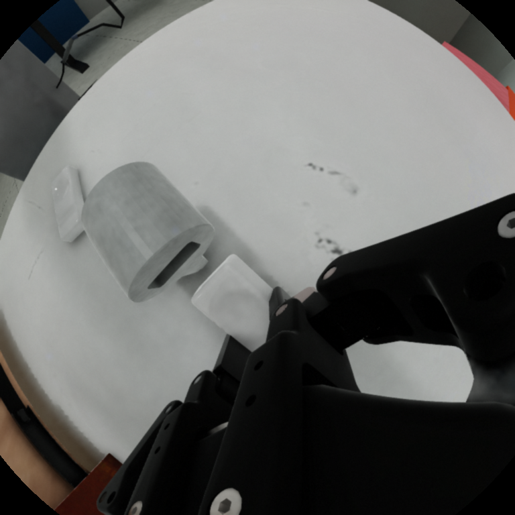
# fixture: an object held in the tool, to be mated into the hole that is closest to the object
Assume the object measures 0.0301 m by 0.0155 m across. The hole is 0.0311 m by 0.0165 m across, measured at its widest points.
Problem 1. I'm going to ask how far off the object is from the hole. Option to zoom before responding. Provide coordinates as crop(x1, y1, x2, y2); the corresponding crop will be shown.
crop(130, 180, 300, 350)
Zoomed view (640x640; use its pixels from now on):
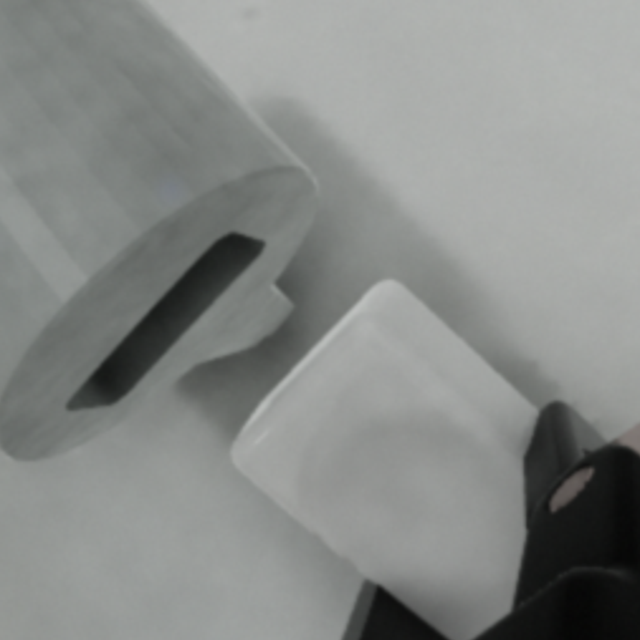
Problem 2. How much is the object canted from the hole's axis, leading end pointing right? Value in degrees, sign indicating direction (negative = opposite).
-5
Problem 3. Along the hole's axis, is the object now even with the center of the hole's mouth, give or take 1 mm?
no
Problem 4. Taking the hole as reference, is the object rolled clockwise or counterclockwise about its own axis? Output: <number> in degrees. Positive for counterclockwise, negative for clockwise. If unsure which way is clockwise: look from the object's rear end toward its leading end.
19
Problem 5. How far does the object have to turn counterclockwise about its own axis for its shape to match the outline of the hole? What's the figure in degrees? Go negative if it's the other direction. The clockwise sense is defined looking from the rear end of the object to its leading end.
-19
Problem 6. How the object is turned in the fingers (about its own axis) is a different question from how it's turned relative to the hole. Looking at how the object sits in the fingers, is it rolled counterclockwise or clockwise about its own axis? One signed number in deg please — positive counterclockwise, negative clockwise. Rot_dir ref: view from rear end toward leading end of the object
12
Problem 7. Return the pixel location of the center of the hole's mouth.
[165, 325]
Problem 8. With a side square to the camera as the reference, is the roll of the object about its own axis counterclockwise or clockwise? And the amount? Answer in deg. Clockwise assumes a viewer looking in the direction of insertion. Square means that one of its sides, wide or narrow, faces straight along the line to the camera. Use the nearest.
31° counterclockwise
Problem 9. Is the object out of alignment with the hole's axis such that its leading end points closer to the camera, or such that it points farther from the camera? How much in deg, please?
12° closer
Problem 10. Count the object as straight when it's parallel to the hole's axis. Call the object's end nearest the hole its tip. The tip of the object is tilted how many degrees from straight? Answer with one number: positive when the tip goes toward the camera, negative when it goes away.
+12°
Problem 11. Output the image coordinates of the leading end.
[301, 363]
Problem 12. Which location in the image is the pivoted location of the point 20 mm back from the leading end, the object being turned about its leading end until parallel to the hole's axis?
[411, 478]
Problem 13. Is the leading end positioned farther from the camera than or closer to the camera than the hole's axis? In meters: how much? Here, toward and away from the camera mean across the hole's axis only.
0.0041 m farther
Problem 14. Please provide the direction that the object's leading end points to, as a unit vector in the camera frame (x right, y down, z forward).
[-0.72, -0.68, -0.14]
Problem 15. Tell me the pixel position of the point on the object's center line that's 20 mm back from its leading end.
[417, 466]
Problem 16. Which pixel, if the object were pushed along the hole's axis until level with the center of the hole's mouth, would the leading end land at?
[228, 281]
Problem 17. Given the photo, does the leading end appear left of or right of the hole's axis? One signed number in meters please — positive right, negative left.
0.0096
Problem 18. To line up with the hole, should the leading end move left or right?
left
